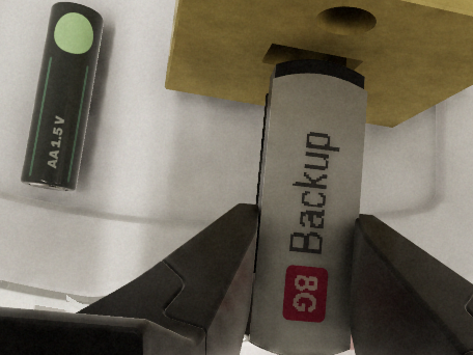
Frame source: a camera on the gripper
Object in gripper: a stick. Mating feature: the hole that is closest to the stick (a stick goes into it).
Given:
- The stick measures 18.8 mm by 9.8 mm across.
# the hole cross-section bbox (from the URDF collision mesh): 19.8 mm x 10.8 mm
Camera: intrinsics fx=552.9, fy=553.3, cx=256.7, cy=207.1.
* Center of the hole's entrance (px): (310, 61)
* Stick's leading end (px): (317, 66)
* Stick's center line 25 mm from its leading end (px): (307, 187)
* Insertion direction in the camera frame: [0.10, -0.99, 0.13]
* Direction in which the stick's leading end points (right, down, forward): [0.09, -0.99, 0.13]
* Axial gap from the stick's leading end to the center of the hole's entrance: 3.2 mm
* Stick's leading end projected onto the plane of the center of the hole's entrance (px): (318, 51)
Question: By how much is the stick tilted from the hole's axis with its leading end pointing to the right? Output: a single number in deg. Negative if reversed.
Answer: -1
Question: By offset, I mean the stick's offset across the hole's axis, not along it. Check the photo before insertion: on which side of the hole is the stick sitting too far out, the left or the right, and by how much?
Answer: The right, 1.4 mm
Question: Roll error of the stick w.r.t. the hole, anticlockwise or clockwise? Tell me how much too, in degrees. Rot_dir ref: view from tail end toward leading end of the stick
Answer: 4° anticlockwise
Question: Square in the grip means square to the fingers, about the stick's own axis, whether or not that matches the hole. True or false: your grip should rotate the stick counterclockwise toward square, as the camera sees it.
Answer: True
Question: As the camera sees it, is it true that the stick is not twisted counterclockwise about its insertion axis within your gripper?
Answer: Yes
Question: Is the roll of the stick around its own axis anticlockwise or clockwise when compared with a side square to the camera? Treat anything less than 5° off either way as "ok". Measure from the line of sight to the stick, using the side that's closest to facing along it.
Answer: Clockwise
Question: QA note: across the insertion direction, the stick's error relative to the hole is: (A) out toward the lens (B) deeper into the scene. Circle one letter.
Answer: A
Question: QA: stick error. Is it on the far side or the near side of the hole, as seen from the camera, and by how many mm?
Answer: Near side, 5.5 mm
